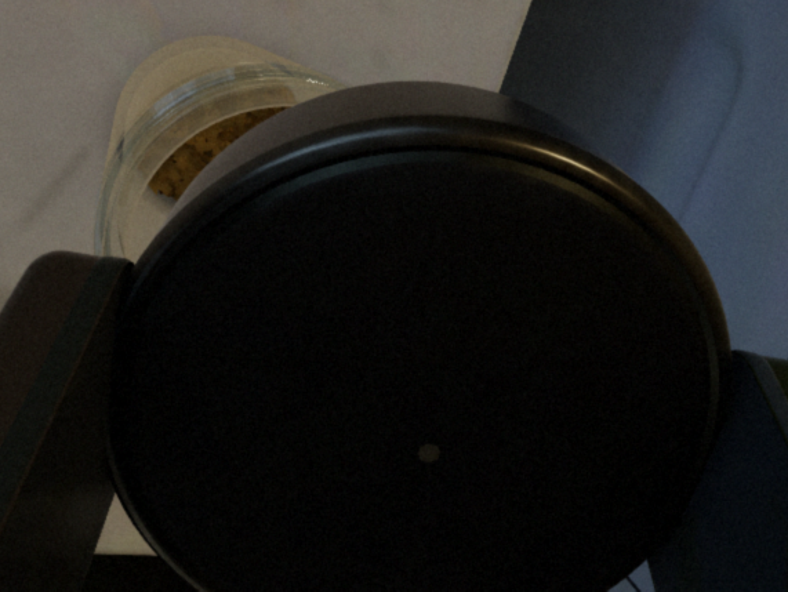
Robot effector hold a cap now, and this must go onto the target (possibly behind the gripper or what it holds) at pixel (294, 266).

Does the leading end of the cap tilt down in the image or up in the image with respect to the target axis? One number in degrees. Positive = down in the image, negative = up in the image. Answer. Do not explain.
-3
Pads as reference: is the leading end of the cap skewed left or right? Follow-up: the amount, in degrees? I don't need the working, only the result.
0 degrees
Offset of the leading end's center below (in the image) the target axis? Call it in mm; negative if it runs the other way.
-1.6
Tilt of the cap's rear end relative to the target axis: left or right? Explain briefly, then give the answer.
Leading end at (414, 343)
10 mm back along its center line: (424, 403)
If it were straight, that would be at (456, 395)
The difference has a component of 31.1 px left
At about 11.33 px/mm, that's 31.1 / 11.33 = 2.7 mm
Its rear end leans asin(2.7 / 10) = 16° that way, so its leading end points right
So: Left
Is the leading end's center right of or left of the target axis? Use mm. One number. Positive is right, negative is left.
+5.9
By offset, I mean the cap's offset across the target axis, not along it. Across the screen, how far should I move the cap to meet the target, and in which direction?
5.9 mm to the left
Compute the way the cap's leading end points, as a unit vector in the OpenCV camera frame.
[-0.10, -0.40, 0.91]
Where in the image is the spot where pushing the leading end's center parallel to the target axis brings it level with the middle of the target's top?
(338, 248)
